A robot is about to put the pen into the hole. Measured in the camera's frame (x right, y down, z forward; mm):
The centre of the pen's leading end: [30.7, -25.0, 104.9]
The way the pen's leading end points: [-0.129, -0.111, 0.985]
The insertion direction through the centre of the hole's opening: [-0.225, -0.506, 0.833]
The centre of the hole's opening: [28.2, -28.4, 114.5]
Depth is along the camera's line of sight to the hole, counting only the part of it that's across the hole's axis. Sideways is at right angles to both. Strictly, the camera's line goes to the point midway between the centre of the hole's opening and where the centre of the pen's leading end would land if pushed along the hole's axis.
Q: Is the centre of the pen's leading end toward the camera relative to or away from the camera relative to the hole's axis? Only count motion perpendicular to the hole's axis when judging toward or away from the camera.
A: toward

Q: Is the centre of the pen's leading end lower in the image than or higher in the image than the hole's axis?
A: higher

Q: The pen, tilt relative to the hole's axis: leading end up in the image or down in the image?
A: down

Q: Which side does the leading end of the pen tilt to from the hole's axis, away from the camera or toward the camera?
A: away
